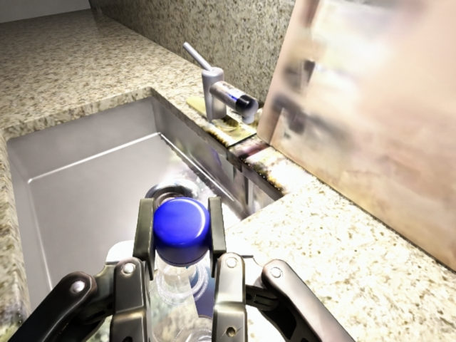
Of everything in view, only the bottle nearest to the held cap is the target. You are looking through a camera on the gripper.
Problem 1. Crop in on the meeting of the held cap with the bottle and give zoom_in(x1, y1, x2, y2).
zoom_in(130, 200, 250, 320)
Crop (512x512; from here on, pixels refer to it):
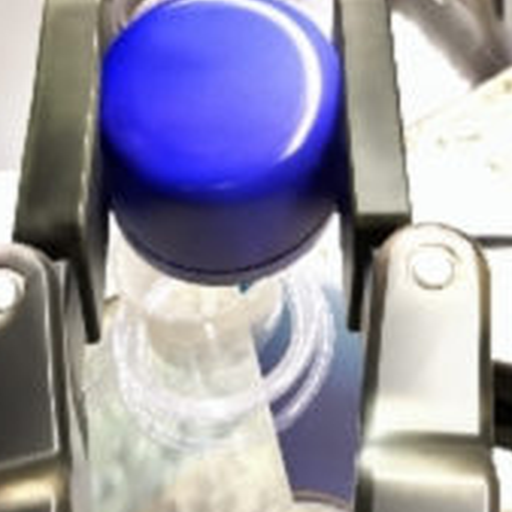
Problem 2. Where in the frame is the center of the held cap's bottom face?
x=228, y=175
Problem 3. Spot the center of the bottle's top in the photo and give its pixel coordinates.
x=197, y=248
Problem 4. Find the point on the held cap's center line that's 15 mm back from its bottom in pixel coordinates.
x=222, y=115
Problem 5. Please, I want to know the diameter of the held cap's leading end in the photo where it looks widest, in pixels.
237
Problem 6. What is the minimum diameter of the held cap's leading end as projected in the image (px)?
209
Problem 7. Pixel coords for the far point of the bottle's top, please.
x=181, y=182
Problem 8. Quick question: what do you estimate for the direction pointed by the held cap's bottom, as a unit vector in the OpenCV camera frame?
[-0.06, 0.67, 0.74]
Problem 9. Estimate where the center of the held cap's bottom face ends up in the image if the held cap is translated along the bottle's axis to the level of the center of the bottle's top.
x=253, y=279
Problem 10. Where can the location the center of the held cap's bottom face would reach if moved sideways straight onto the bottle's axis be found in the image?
x=168, y=144
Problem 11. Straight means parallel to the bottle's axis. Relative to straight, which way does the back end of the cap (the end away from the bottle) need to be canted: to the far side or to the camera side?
Far side
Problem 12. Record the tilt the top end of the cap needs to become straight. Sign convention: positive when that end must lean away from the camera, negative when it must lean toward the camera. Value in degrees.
10°
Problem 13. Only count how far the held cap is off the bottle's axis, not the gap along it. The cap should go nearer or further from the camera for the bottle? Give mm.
Further, 8.0 mm.
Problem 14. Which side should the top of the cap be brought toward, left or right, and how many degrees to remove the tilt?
Left, 3°
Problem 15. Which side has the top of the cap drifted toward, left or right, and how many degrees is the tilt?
Right, 3°
